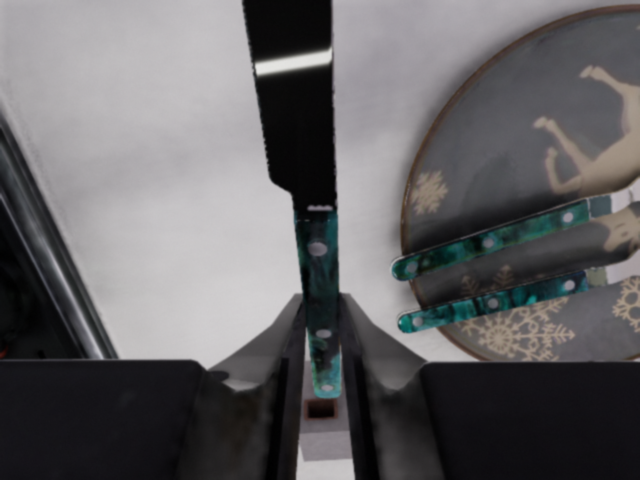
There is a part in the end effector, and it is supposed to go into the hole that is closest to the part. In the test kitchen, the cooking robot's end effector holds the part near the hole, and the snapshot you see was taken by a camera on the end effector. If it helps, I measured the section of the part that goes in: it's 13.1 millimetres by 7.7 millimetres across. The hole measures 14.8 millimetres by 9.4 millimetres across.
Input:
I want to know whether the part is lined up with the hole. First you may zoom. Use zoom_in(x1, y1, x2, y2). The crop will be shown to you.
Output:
zoom_in(270, 350, 390, 470)
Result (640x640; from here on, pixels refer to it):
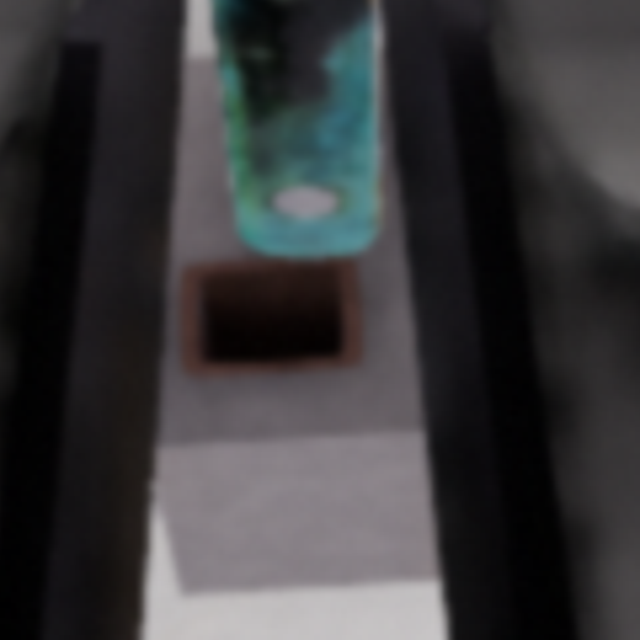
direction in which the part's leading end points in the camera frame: [0.04, 0.71, 0.70]

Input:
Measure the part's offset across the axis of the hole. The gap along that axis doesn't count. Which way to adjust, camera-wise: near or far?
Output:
Far.
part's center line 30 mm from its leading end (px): [299, 64]
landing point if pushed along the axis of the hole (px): [317, 329]

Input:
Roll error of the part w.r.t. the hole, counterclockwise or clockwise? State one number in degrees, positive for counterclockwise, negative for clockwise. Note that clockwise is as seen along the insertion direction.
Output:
-3
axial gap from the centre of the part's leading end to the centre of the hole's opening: 24.0 mm
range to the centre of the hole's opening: 23.2 cm
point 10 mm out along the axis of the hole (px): [266, 272]
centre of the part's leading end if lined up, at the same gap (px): [259, 207]
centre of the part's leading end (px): [310, 222]
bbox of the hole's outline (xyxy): [197, 264, 346, 366]

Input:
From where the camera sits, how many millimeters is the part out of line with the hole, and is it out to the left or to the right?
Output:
4.6 mm, to the right

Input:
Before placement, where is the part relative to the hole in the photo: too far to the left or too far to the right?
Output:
It's too far to the right.
